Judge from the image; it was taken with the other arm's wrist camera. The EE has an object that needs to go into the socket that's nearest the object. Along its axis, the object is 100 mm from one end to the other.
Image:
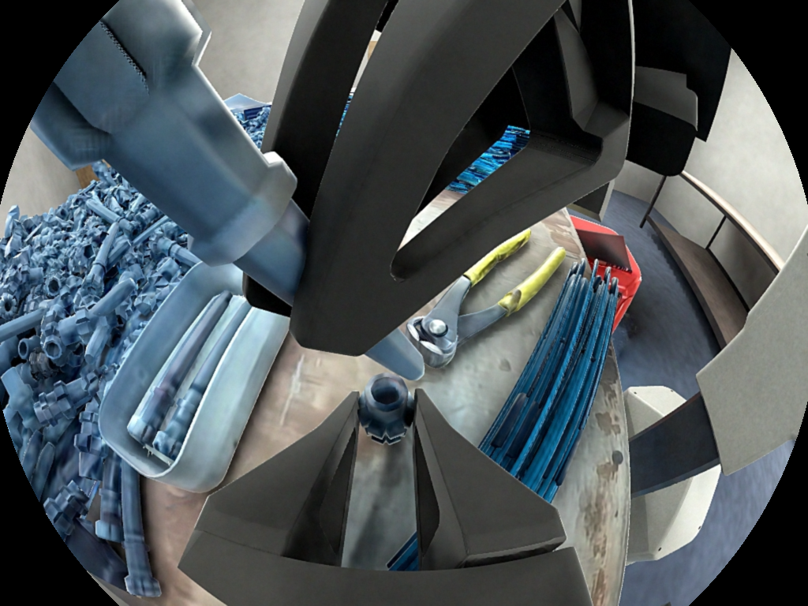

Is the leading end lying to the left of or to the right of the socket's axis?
Right

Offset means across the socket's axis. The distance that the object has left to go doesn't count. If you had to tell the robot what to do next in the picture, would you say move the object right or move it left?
I'd say move it left.

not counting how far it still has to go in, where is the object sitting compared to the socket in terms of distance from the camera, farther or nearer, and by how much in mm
farther, 4 mm

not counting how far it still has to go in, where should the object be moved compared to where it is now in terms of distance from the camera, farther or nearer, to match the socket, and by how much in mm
nearer, 4 mm

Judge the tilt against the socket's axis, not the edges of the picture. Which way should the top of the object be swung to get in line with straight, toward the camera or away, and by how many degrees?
Away from the camera, 18°

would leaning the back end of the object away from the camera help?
yes

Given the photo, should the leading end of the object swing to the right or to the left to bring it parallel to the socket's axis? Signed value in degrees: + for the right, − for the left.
-19

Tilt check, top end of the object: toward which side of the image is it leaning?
Left

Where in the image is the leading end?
(414, 370)

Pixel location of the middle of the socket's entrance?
(386, 390)

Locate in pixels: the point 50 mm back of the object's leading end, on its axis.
(336, 302)

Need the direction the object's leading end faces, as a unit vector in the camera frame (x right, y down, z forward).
[0.30, 0.44, 0.85]

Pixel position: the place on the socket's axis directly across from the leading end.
(386, 378)

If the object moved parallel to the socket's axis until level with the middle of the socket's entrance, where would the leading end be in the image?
(412, 382)

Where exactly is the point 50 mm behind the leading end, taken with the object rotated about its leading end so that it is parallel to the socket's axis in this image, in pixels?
(437, 239)
